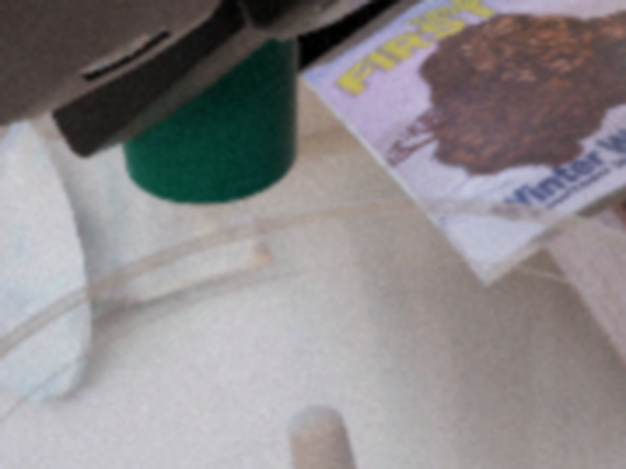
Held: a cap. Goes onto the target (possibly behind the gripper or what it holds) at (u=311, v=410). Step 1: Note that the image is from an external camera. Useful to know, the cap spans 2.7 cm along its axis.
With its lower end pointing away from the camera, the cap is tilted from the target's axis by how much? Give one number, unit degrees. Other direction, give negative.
12

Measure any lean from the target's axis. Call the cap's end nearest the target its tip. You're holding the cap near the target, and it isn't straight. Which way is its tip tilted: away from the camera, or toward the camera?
away

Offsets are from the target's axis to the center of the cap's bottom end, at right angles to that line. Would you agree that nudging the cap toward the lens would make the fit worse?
No

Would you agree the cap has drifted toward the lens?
No

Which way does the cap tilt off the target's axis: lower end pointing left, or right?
Left
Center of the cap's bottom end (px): (213, 158)
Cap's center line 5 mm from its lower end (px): (208, 112)
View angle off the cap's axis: 61°
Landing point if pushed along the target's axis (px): (277, 395)
